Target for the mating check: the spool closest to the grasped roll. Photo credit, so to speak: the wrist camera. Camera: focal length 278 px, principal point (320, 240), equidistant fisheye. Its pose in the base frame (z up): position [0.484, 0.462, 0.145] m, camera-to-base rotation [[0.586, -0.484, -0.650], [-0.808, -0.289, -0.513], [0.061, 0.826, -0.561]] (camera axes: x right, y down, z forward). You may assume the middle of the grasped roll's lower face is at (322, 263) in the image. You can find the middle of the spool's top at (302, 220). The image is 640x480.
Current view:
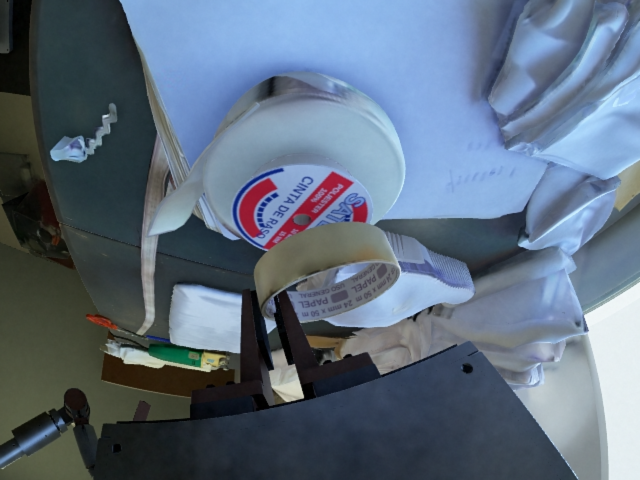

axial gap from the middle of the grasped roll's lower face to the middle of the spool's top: 18.0 mm
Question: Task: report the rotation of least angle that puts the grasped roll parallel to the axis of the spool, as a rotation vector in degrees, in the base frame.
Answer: [-11, -5, 0]
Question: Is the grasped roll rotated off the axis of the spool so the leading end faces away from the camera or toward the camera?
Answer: toward
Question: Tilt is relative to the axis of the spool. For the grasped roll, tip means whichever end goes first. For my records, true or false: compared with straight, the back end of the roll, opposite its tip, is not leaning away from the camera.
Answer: False
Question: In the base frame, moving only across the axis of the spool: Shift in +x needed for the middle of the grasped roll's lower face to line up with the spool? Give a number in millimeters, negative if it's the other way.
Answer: 9.2
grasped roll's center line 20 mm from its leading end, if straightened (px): (324, 295)
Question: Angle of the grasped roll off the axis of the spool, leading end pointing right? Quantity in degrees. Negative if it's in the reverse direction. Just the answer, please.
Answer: -12
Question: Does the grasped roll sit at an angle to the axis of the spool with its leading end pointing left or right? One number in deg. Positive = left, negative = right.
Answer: 12
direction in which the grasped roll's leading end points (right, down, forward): [-0.27, -0.82, 0.51]
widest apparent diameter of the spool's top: 143 px
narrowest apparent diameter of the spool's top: 93 px
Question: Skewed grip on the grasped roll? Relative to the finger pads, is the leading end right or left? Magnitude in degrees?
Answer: 0 degrees
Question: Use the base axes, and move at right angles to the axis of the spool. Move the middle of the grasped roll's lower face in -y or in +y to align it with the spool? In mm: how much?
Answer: +y, 19.1 mm
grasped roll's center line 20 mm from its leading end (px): (332, 294)
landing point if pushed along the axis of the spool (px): (320, 238)
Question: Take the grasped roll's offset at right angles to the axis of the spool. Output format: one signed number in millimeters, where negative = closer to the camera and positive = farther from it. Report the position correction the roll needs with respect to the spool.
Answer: -18.8
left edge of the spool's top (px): (231, 224)
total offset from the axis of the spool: 21.2 mm
